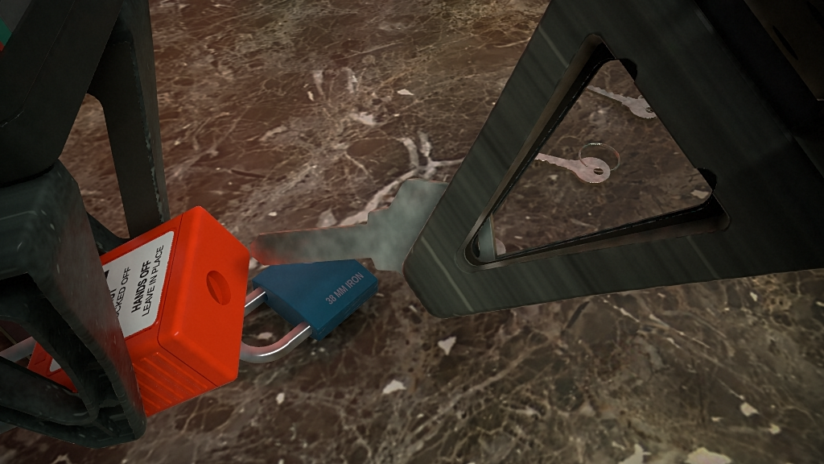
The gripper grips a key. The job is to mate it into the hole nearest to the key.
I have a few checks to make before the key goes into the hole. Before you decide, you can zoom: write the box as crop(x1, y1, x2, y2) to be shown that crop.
crop(190, 120, 390, 320)
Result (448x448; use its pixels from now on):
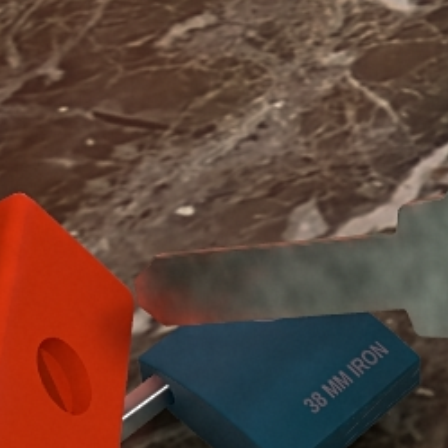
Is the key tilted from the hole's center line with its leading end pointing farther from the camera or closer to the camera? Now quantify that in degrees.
4 degrees farther
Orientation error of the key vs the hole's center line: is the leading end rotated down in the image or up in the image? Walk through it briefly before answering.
Leading end at (140, 291)
30 mm back along its center line: (415, 268)
If it were straight, that would be at (394, 168)
The difference has a component of 99.2 px down in the image
At about 10.58 px/mm, that's 99.2 / 10.58 = 9.4 mm
Its back end leans asin(9.4 / 30) = 18° that way, so its leading end points up in the image
So: up
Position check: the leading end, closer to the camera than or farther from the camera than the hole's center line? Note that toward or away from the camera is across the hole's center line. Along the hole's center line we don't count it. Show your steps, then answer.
Leading end at (140, 291), hole at (64, 375)
Gap along the axis ≈ 9.8 mm
Pushed straight in, it lands at (63, 329)
Its miss has a component of 19.4 px farther from the camera
Scale that way ≈ 5.34 px/mm
Offset = 19.4 / 5.34 = 3.6 mm
So: farther
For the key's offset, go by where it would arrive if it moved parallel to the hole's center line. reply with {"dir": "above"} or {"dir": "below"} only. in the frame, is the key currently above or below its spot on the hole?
{"dir": "above"}
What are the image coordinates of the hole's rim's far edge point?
(84, 365)
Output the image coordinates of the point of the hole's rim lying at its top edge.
(45, 338)
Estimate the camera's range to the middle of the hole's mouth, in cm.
17.8 cm
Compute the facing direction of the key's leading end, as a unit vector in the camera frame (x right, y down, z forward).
[-0.94, 0.08, 0.34]
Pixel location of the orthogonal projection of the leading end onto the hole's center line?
(143, 338)
